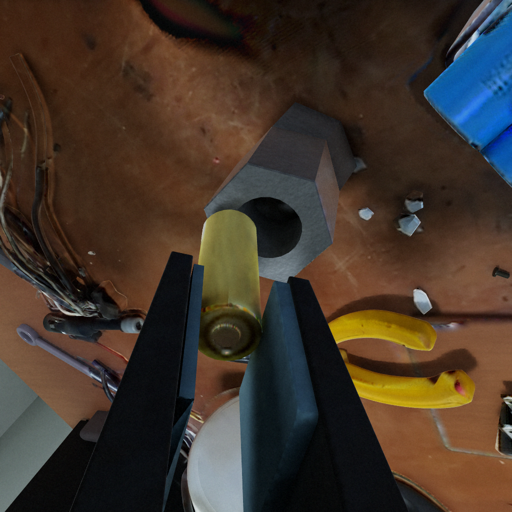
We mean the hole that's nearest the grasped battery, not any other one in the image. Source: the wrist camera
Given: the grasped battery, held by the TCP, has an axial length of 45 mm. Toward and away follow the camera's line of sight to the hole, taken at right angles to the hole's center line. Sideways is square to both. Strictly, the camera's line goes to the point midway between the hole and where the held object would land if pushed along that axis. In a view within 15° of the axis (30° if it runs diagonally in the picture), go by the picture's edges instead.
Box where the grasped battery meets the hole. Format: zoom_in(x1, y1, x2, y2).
zoom_in(110, 160, 330, 380)
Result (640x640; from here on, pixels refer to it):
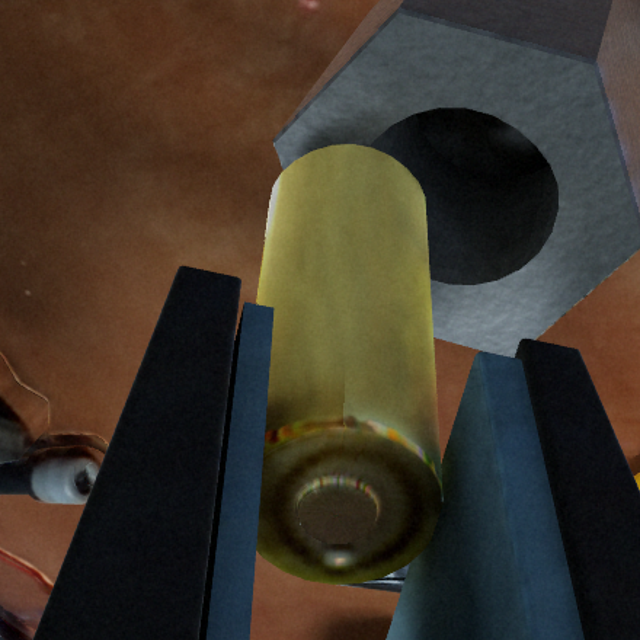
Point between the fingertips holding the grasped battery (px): (332, 500)
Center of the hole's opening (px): (457, 193)
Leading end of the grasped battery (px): (348, 204)
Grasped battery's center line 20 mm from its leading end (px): (344, 317)
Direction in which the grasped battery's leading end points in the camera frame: [-0.03, -0.49, 0.87]

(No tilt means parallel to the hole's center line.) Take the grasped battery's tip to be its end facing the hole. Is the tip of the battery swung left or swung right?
It's swung left.

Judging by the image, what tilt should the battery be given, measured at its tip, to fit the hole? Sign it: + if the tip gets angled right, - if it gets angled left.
12°
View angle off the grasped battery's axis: 27°
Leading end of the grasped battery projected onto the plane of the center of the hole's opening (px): (358, 186)
